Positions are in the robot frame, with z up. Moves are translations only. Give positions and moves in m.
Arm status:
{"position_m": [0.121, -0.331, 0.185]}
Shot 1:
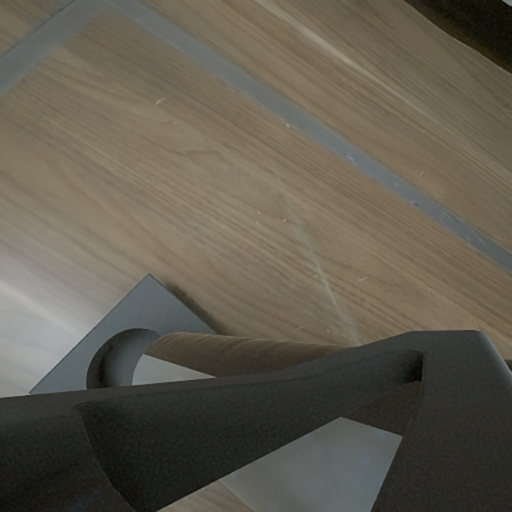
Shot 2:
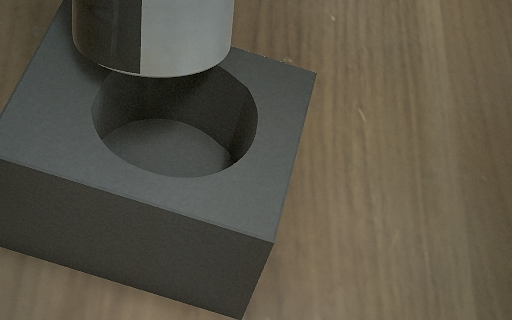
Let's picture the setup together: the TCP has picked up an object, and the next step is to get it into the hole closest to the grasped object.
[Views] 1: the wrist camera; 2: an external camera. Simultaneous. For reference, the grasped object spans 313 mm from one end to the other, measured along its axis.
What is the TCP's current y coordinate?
-0.331
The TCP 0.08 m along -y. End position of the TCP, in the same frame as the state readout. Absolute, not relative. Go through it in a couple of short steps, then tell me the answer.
Now at [0.121, -0.331, 0.185]
Move by [0.000, -0.080, 0.000]
x: 0.121 + 0.000 = 0.121
y: -0.331 - 0.080 = -0.411
z: 0.185 + 0.000 = 0.185
Answer: [0.121, -0.411, 0.185]
